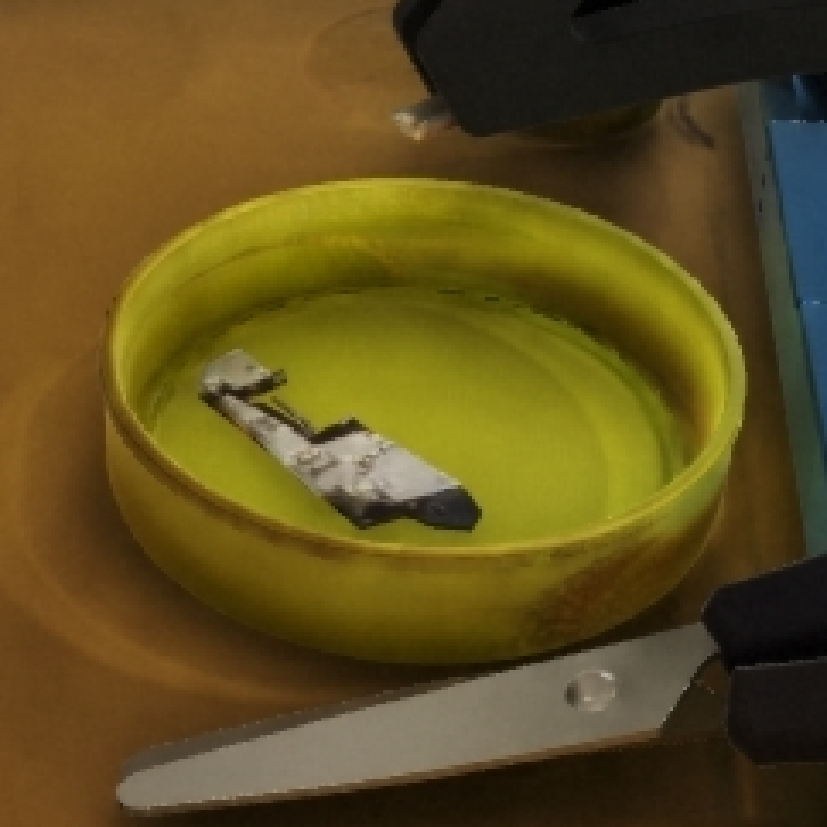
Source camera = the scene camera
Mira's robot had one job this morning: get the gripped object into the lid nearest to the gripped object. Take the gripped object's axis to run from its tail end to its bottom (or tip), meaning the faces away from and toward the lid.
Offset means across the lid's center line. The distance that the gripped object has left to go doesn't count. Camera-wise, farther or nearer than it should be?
Nearer

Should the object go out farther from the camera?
Yes

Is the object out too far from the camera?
No
